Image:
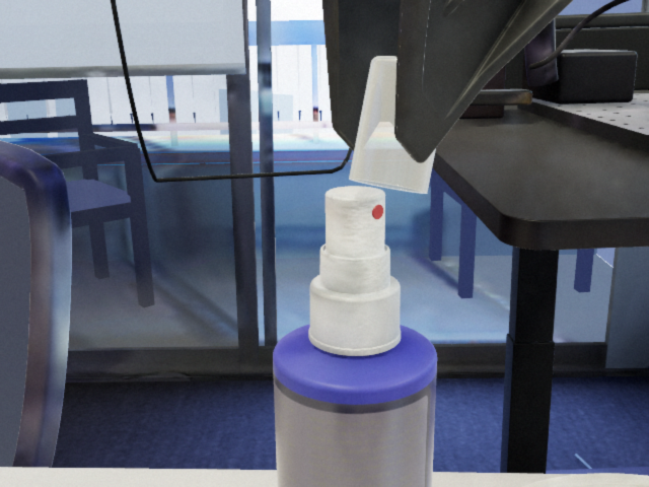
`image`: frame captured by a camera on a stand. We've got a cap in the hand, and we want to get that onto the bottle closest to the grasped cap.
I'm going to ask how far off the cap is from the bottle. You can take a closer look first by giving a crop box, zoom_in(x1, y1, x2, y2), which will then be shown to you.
zoom_in(330, 80, 550, 300)
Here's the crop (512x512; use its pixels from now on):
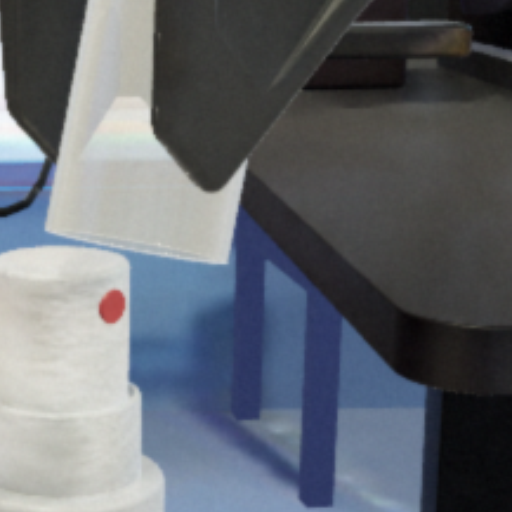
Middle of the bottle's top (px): (59, 259)
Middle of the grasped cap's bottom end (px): (135, 246)
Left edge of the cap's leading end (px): (43, 230)
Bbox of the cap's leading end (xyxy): [44, 229, 227, 264]
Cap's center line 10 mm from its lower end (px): (151, 163)
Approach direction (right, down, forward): [0.02, 0.96, 0.29]
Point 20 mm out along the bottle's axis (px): (59, 96)
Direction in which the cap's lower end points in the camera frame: [-0.17, 0.97, 0.15]
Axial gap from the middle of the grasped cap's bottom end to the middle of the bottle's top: 3 mm
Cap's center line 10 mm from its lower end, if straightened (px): (136, 163)
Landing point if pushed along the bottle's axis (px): (135, 269)
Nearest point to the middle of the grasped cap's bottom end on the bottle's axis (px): (59, 237)

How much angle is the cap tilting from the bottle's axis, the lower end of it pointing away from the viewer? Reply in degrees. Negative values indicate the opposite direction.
-9

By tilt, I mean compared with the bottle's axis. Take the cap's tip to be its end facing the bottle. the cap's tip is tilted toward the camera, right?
yes

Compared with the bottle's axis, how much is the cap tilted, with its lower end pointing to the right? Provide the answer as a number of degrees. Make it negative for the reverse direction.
-10

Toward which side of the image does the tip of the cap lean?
Left

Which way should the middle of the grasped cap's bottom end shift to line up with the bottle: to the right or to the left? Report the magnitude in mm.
Left, 9 mm

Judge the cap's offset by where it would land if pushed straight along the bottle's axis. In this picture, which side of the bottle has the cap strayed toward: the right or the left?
It has strayed toward the right.

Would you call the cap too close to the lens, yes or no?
Yes

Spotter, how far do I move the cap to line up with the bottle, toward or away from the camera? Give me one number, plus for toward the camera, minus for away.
-6 mm
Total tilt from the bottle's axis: 14°
